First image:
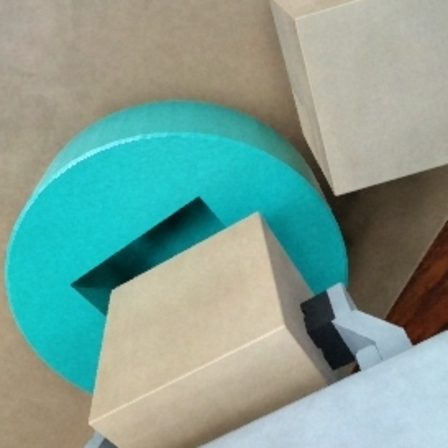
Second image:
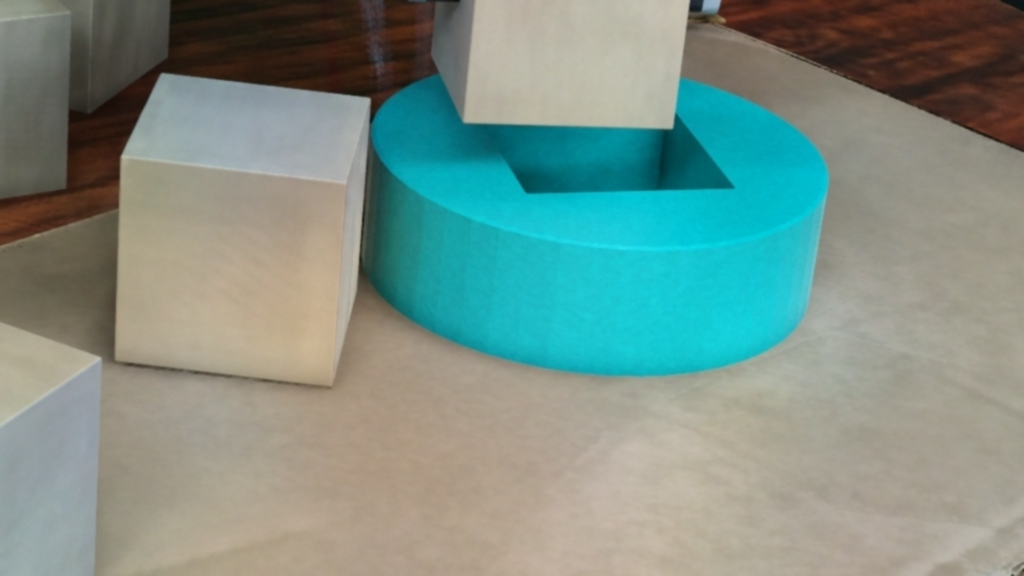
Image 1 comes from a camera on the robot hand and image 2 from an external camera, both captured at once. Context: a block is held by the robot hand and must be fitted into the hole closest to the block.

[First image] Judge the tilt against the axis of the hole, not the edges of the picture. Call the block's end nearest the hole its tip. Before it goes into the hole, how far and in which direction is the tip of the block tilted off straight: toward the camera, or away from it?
3° toward the camera

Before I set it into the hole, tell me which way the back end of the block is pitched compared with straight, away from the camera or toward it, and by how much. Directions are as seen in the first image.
Away from the camera by 3°

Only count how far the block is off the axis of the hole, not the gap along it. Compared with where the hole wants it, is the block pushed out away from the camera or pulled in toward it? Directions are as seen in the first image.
Pulled in

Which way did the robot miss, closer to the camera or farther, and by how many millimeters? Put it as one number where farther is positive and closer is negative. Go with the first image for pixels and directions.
-4.8 mm

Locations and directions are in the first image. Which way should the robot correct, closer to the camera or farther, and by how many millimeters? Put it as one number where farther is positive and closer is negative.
+4.8 mm

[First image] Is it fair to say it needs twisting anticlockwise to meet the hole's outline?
Yes

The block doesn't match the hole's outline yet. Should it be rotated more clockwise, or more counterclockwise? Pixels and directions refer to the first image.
It should be rotated more counterclockwise.

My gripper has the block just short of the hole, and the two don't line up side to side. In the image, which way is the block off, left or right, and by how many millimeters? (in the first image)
Right, 16.1 mm
